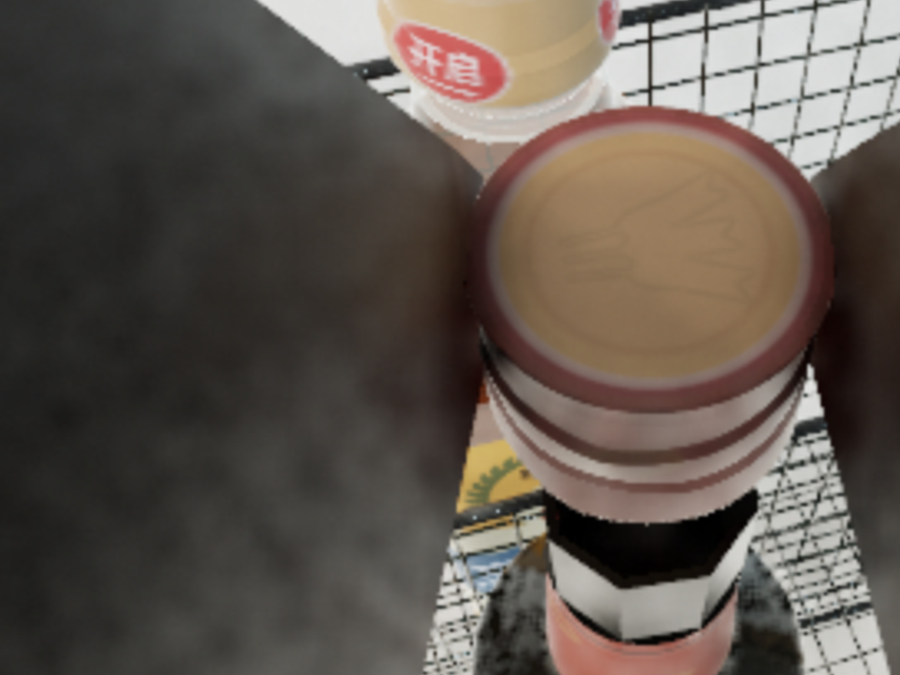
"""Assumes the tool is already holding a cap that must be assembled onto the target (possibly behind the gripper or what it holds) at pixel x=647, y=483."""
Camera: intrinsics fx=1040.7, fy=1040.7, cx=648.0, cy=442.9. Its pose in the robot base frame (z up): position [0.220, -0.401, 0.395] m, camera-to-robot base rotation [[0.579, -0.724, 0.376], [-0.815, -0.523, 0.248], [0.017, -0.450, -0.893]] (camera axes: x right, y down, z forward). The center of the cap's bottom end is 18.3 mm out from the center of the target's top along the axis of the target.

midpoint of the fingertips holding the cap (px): (634, 220)
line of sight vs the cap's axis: 29°
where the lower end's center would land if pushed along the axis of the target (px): (643, 463)
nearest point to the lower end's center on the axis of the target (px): (650, 409)
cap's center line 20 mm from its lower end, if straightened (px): (649, 274)
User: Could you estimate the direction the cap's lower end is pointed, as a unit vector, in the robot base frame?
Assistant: [0.01, 0.00, -1.00]
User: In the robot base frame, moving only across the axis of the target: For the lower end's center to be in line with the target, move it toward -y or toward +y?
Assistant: -y
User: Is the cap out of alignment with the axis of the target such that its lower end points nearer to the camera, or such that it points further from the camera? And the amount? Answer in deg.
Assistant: further, 1°
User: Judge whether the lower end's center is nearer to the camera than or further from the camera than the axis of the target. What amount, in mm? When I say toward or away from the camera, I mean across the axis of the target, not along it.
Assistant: further, 2.5 mm
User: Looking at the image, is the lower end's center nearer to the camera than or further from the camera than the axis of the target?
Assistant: further
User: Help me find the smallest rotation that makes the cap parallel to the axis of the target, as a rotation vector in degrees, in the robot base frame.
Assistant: [0, 1, 0]
